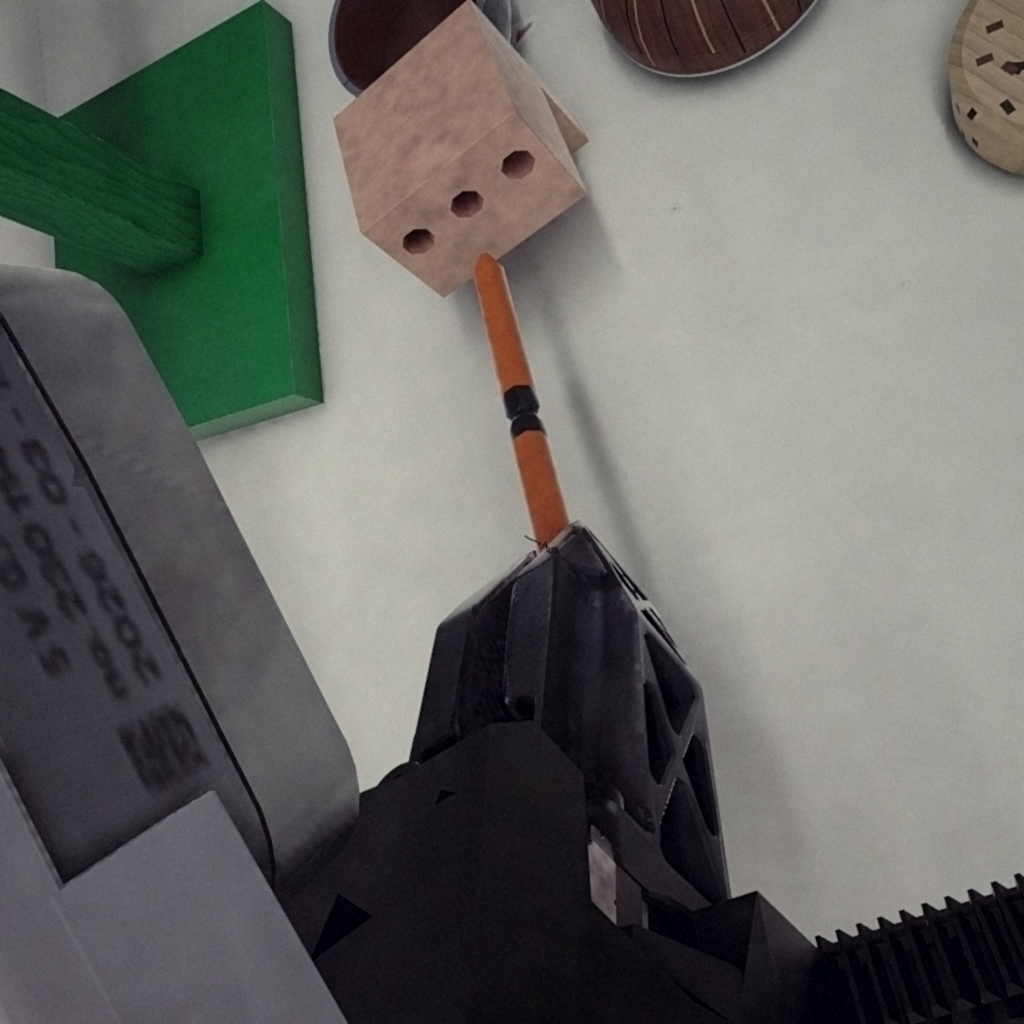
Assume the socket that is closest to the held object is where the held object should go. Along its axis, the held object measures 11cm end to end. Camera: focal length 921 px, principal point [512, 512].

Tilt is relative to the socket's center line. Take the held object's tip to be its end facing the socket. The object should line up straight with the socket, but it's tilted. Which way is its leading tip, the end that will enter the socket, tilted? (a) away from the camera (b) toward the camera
a
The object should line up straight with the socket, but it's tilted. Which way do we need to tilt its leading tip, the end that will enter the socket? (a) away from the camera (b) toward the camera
b
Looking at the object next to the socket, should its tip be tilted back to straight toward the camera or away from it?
Its tip should be tilted back toward the camera.
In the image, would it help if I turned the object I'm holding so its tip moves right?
No
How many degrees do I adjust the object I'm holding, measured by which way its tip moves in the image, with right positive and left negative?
-3°
